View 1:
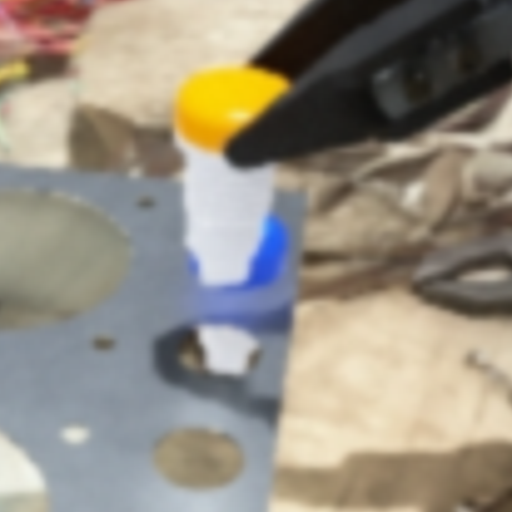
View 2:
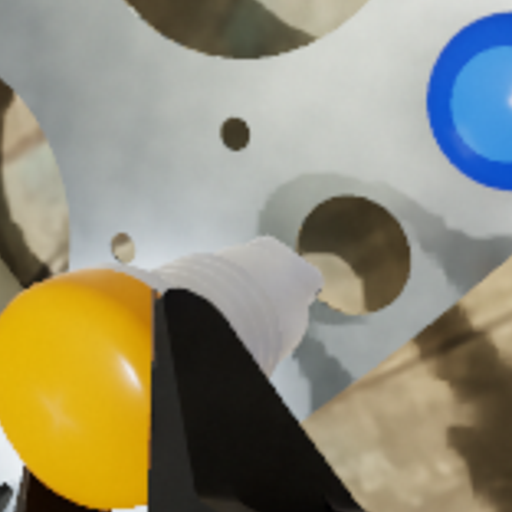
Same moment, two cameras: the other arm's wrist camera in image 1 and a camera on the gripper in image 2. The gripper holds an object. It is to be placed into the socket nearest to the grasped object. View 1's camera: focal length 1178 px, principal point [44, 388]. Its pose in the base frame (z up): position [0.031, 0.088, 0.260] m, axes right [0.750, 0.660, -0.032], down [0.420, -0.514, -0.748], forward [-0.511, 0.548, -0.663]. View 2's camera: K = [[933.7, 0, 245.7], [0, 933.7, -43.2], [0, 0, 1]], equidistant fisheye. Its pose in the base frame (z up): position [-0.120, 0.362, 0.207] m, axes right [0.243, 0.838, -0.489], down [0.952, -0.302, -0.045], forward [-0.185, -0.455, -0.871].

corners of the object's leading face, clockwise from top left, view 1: [193, 255], [238, 253], [247, 286], [200, 287]
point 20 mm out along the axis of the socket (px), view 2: [300, 286]
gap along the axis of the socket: 25.3 mm
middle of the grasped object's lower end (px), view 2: [279, 287]

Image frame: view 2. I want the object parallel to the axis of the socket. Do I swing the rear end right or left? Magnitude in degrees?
0 deg
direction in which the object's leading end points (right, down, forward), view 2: [0.48, 0.03, 0.88]
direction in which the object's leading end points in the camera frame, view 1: [0.02, 0.74, 0.67]

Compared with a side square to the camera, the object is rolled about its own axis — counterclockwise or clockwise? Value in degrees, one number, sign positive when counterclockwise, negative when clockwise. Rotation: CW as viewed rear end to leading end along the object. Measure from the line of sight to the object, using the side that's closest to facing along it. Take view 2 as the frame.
24

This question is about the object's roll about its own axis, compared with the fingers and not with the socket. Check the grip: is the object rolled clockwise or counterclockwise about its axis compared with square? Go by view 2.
counterclockwise
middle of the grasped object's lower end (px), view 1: [220, 270]
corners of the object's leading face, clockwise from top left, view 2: [271, 229], [332, 275], [288, 343], [230, 298]
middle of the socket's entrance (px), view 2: [351, 255]
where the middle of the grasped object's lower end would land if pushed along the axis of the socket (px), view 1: [213, 348]
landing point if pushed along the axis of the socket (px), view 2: [347, 248]
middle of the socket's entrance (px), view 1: [219, 350]
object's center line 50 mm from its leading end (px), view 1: [238, 86]
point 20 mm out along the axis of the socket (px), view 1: [224, 288]
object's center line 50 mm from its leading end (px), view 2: [62, 410]
